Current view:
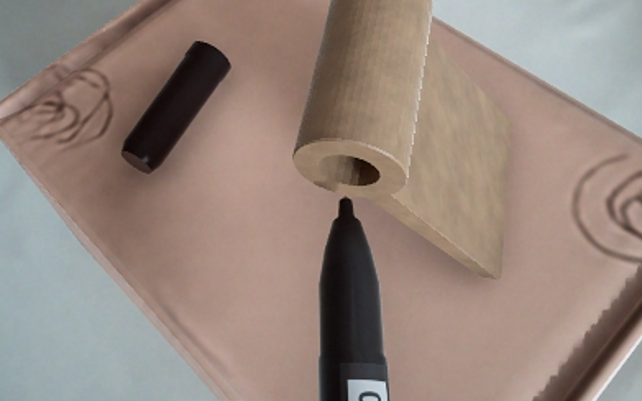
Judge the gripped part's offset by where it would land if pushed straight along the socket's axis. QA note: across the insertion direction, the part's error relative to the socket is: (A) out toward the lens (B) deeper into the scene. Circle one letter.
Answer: B

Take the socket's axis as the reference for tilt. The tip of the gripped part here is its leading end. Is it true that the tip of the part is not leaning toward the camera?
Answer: No

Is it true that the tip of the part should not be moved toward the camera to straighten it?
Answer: Yes

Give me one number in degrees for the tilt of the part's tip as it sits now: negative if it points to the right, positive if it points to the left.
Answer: +12.6°

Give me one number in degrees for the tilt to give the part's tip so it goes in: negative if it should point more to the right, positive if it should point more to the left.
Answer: -12.6°

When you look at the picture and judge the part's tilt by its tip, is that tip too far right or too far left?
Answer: The tip is too far left.
